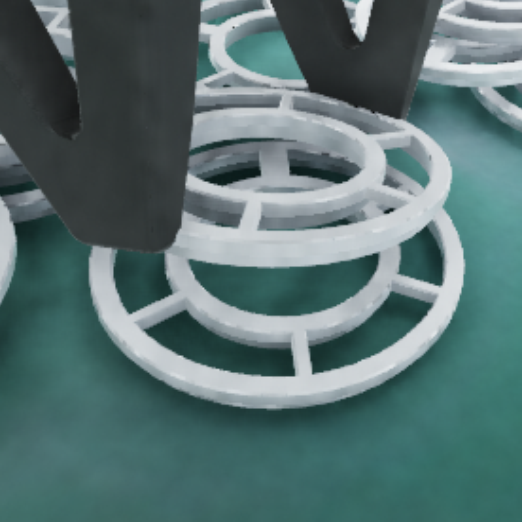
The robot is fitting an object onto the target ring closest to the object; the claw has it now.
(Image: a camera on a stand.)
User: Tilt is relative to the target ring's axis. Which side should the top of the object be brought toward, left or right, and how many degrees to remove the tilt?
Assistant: Left, 1.5°
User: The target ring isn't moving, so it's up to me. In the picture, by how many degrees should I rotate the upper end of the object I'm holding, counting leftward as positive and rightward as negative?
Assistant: 1.5°
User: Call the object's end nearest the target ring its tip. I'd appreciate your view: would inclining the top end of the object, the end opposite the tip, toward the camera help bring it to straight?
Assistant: Yes
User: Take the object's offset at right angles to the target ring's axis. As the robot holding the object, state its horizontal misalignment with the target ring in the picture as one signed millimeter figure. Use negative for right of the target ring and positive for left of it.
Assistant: +3 mm
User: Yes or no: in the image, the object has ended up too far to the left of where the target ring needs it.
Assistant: Yes
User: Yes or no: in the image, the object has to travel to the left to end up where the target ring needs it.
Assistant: No
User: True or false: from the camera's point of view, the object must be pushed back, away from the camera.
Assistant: False
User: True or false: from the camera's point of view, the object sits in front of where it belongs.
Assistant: False
